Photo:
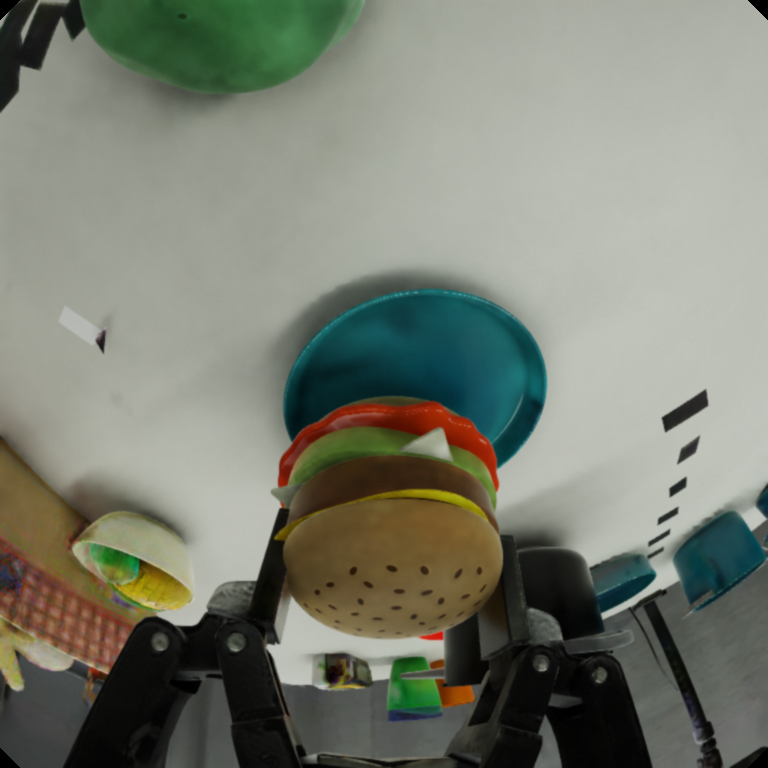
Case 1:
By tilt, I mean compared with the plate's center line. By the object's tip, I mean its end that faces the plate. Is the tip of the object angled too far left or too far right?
Too far right
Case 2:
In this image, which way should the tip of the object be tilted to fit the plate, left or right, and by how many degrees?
Left, 2 degrees
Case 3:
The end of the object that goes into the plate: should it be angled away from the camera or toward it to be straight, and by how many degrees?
Toward the camera, 4°
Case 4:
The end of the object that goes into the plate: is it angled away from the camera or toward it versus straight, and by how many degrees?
Away from the camera, 4°
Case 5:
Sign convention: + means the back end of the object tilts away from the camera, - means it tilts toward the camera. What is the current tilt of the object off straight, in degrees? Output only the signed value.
-4
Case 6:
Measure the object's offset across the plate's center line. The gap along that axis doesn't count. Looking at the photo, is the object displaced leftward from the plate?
Yes
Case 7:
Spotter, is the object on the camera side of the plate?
No
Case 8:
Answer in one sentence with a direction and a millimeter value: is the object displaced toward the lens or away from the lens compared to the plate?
It is displaced 16 mm away from the lens.
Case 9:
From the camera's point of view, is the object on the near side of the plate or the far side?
The far side.
